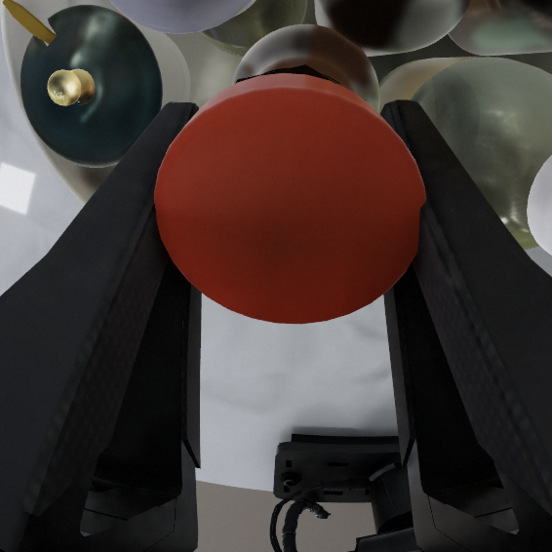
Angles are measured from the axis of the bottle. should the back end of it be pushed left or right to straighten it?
left
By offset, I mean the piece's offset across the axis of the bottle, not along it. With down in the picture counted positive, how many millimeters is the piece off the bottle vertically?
3 mm
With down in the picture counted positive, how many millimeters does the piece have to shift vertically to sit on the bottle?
-3 mm
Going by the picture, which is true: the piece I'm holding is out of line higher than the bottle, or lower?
lower
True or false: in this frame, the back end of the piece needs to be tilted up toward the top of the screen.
True
